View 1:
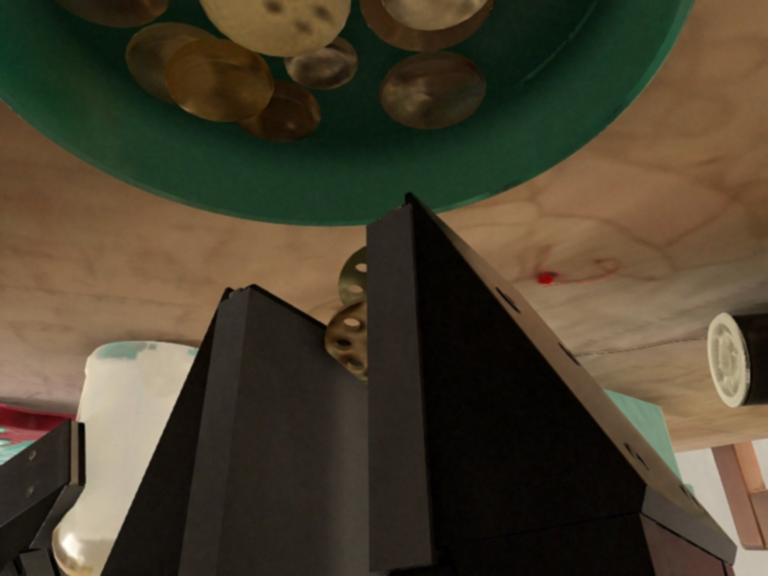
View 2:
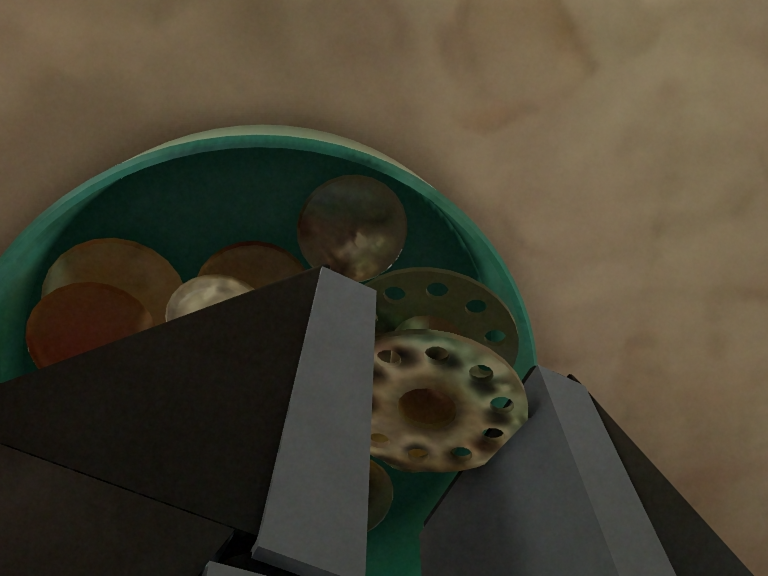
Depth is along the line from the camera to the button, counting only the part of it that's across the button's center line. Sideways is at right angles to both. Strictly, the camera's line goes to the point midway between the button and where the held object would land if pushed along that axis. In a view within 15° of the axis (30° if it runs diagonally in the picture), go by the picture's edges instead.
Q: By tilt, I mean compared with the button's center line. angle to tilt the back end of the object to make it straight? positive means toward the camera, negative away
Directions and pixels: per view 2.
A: +9°

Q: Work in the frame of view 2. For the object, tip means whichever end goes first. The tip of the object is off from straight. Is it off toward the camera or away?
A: toward

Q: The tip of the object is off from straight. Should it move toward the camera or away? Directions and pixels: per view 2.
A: away

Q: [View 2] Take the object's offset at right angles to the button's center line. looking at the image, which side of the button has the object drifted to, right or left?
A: right

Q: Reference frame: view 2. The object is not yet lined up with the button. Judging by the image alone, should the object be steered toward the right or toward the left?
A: Toward the left

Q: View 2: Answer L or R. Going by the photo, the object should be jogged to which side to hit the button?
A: L

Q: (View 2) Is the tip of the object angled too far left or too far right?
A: Too far right

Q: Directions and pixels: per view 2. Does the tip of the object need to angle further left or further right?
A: Further left

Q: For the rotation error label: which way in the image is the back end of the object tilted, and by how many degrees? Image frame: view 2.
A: Left, 21°

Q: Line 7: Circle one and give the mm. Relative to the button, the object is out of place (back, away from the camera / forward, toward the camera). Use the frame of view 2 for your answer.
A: Back, away from the camera, 5.6 mm
